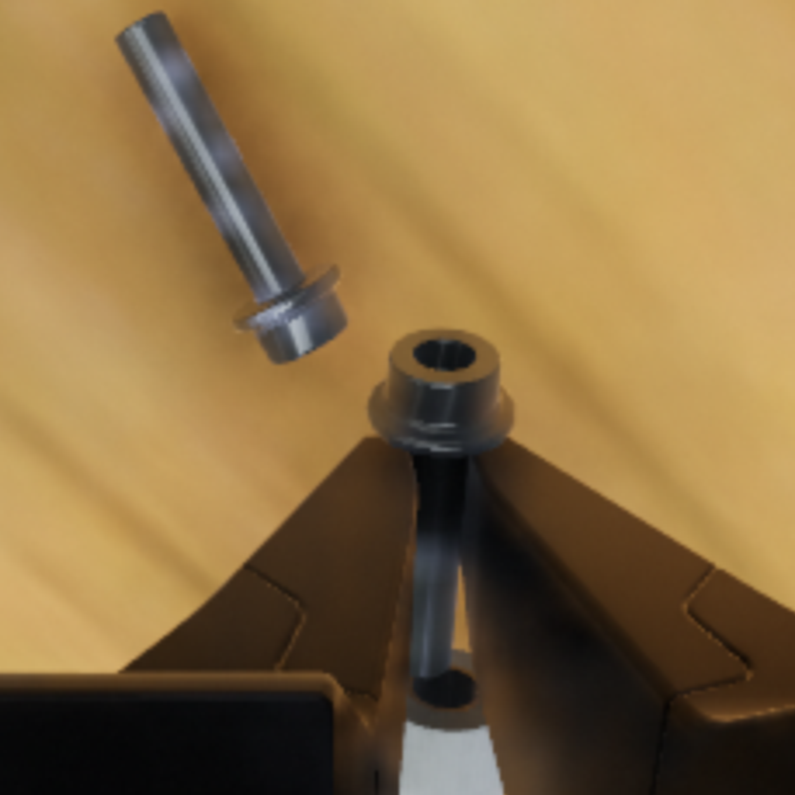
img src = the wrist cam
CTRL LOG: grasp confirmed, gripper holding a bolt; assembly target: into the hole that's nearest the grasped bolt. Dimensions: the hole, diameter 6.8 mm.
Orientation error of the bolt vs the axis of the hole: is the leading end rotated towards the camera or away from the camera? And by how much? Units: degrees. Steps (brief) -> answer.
If it were straight, the bolt would be seen about 54° from end-on
It's seen about 45° from end-on
Its back end leans 54 - 45 = 9° towards the camera, so its leading end points away from the camera
Answer: Away, 9°
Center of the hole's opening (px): [445, 687]
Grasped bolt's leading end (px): [423, 660]
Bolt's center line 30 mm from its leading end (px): [440, 416]
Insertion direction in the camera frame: [-0.02, 0.90, 0.43]
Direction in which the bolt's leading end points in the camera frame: [0.00, 0.82, 0.58]
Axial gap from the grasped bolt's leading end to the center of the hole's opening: 3.1 mm
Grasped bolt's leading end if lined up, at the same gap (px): [447, 663]
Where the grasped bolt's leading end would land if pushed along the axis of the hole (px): [421, 684]
